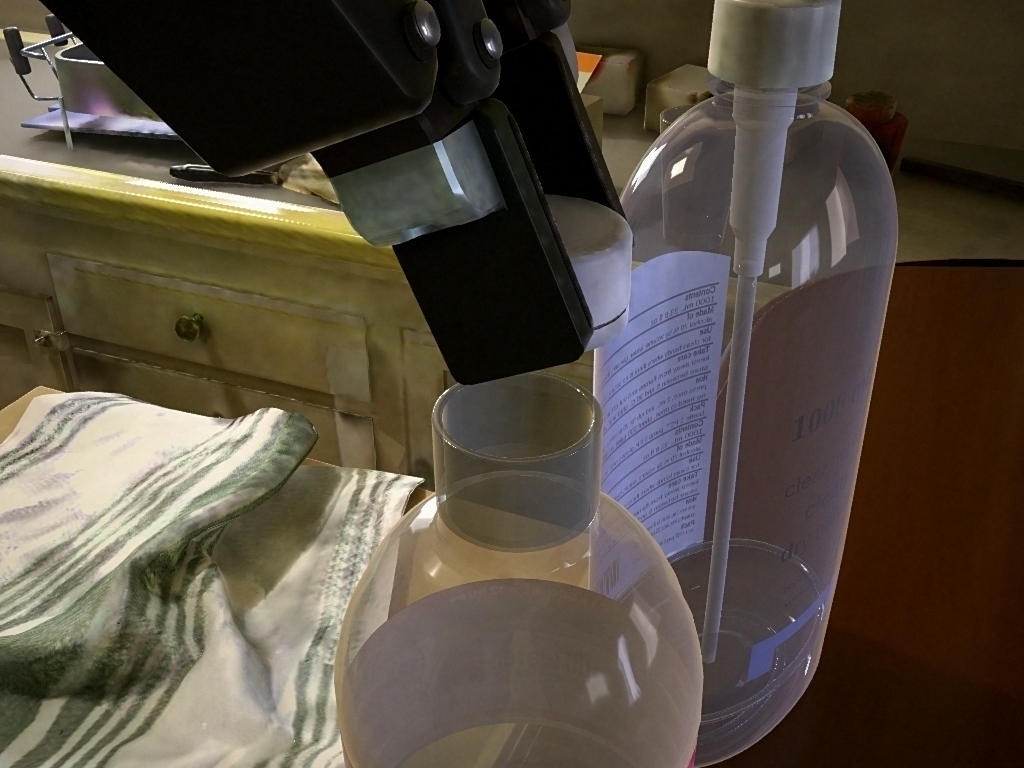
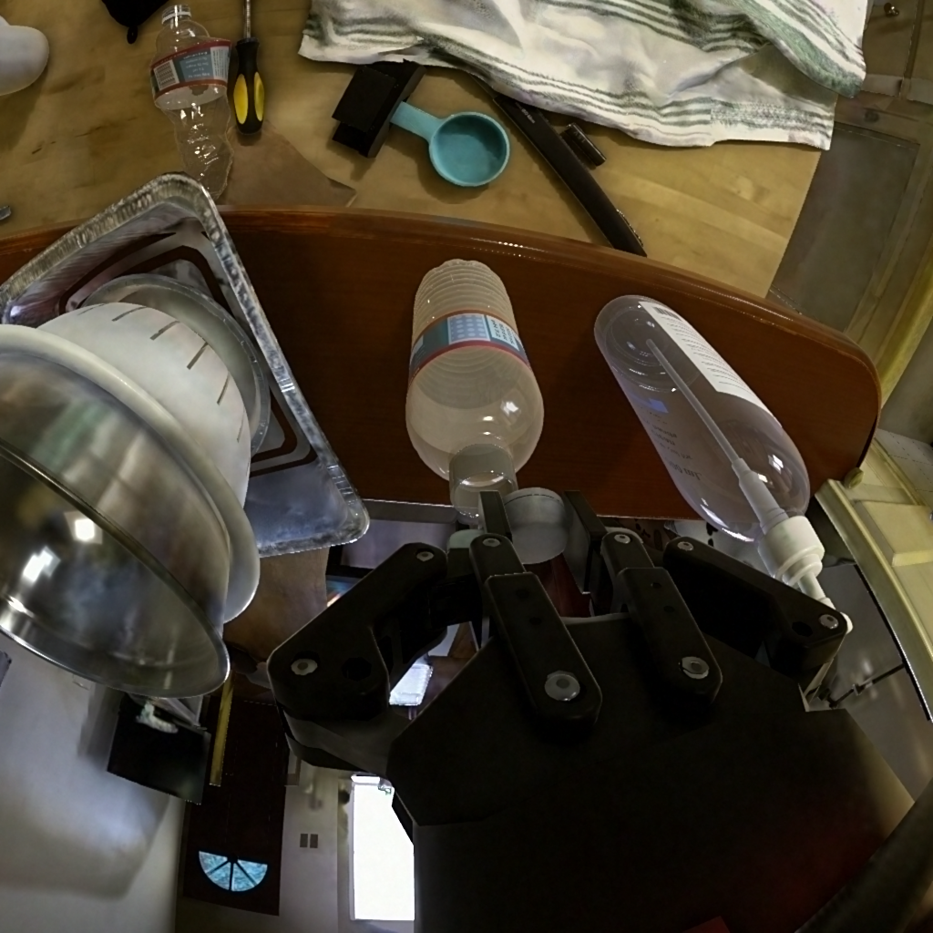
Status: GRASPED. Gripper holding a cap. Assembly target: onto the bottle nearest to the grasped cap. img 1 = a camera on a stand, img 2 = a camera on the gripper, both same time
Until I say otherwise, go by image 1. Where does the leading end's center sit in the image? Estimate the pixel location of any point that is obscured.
(544, 315)

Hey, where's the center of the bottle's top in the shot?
(517, 412)

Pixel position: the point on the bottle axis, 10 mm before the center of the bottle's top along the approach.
(517, 354)

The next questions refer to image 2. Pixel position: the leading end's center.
(528, 511)

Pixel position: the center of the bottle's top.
(484, 495)

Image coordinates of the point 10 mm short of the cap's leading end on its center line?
(532, 532)

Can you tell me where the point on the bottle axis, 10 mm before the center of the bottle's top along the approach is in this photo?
(486, 515)

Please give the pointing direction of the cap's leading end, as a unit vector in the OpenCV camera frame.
[-0.06, -0.68, 0.73]

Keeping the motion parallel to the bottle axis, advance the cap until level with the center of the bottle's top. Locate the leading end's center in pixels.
(525, 495)

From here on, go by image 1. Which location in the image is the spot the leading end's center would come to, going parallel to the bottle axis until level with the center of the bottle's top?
(543, 361)

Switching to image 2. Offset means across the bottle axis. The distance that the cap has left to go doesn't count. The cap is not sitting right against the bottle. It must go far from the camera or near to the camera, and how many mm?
Near to the camera, by 3.2 mm.

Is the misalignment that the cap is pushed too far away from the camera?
Yes

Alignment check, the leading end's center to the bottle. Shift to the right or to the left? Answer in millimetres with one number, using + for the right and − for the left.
-15.3

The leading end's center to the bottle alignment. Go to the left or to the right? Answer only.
Left

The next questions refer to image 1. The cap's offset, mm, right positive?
4.0 mm

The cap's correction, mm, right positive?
-4.0 mm
